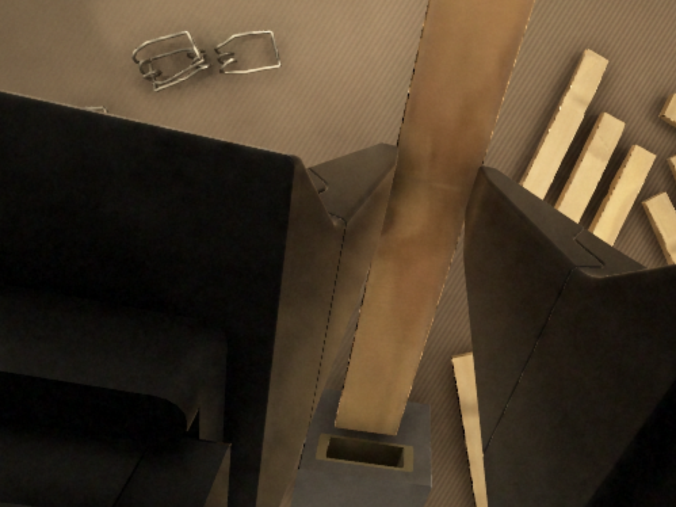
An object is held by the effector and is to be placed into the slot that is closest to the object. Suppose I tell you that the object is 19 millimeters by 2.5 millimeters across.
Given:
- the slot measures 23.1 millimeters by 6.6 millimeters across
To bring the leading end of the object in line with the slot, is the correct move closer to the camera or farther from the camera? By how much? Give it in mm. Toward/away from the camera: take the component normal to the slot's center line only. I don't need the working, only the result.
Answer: Closer, 5.5 mm
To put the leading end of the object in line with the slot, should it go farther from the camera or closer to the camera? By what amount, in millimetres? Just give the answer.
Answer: Closer, 5.5 mm
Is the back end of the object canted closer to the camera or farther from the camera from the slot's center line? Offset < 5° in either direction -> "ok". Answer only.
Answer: ok
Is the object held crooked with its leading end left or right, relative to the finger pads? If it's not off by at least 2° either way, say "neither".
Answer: neither
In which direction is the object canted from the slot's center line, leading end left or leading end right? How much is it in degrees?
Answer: Right, 0.7°
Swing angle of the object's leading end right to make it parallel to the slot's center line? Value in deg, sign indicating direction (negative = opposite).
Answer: -0.7
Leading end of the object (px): (365, 427)
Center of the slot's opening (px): (366, 452)
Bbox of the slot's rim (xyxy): [325, 436, 404, 468]
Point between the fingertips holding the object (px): (426, 178)
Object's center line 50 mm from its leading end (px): (399, 302)
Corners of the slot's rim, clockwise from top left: (329, 436), (404, 447), (403, 468), (325, 457)
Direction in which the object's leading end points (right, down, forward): [-0.24, 0.85, 0.46]
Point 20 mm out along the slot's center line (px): (379, 408)
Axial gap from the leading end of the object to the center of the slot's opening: 3.1 mm
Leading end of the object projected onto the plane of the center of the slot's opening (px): (364, 434)
